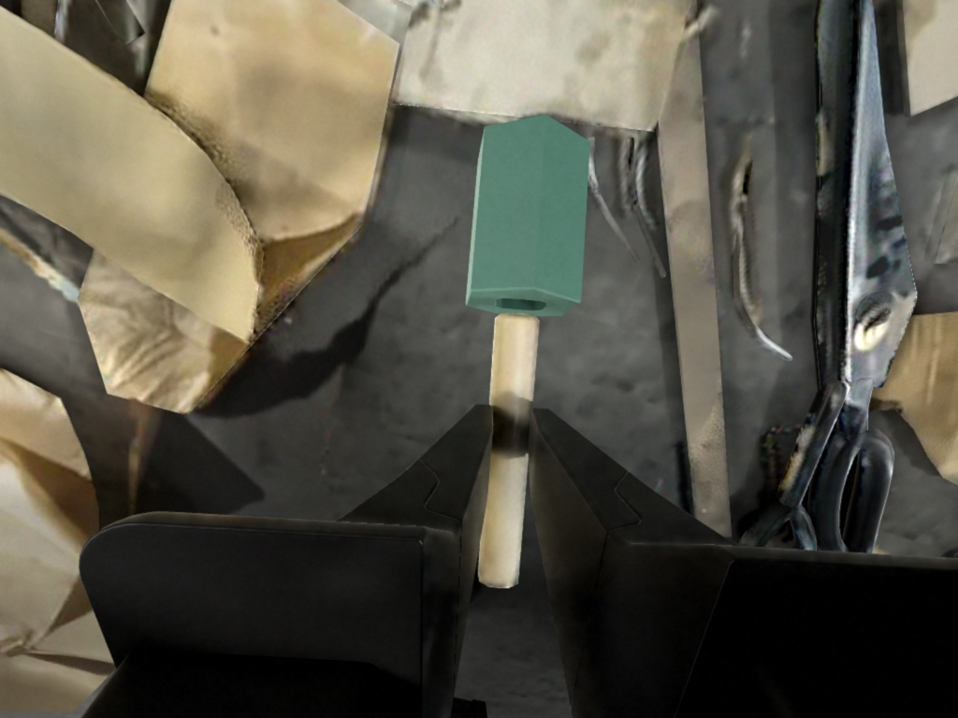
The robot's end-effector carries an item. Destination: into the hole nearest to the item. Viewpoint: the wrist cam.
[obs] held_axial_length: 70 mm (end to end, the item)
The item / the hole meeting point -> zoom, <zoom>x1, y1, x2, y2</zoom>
<zoom>350, 220, 610, 480</zoom>
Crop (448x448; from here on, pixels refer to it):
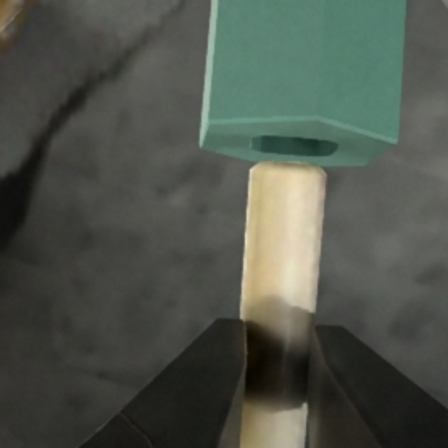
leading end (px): (288, 162)
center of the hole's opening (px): (293, 146)
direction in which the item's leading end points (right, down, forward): [0.06, -0.99, -0.16]
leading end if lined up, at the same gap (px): (291, 172)
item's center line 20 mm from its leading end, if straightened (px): (278, 305)
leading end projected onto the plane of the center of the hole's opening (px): (290, 135)

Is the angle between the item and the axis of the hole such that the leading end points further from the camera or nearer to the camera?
nearer

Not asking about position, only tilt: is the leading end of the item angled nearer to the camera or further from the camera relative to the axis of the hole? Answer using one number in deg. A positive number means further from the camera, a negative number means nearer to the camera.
-16

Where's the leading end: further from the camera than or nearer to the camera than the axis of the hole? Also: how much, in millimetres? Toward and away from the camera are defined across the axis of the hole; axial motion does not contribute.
6.4 mm nearer

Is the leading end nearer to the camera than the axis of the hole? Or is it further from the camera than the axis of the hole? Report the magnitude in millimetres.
6.4 mm nearer

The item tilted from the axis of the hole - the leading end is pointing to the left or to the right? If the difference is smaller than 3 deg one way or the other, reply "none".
none

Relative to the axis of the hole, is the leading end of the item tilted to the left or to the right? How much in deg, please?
0 deg
